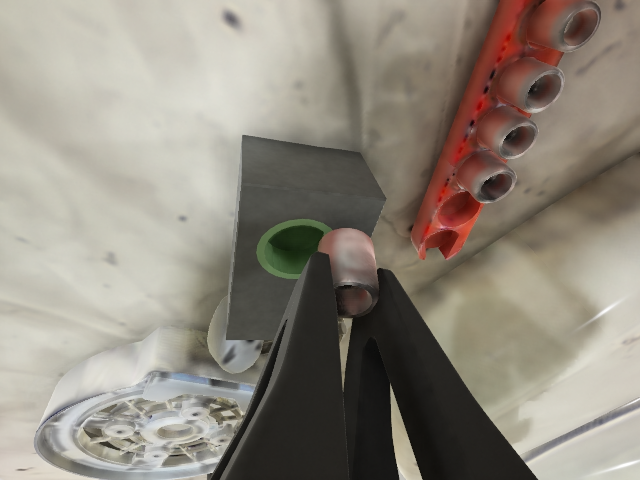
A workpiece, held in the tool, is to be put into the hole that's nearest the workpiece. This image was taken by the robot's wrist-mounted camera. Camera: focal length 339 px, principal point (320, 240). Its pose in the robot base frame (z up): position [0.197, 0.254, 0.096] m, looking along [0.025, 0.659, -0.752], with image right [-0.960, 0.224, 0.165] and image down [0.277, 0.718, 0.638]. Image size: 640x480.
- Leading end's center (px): (345, 249)
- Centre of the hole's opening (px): (298, 251)
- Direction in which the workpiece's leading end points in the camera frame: [0.01, -0.65, 0.76]
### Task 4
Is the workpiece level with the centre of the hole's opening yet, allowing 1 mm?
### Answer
No
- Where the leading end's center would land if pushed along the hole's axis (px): (339, 232)
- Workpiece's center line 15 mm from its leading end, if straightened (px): (360, 294)
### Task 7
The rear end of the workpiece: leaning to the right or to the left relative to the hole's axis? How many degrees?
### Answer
Left, 10 deg
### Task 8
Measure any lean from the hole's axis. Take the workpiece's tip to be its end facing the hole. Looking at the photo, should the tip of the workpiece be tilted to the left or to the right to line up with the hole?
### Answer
To the left.
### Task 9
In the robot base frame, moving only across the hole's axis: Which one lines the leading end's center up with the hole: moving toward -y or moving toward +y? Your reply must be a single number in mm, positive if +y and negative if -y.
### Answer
2
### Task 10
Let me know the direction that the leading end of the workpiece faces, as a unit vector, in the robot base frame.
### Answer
[-0.18, 0.04, -0.98]
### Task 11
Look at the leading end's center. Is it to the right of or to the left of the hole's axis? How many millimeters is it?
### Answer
Right, 12 mm
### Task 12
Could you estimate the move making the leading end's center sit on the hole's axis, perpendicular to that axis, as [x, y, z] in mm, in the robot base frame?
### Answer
[12.1, 2.3, 0.0]
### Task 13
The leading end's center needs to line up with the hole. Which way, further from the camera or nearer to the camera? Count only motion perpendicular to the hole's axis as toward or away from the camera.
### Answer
Further
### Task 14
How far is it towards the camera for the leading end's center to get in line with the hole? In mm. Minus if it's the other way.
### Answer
-3
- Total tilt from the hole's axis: 10 deg
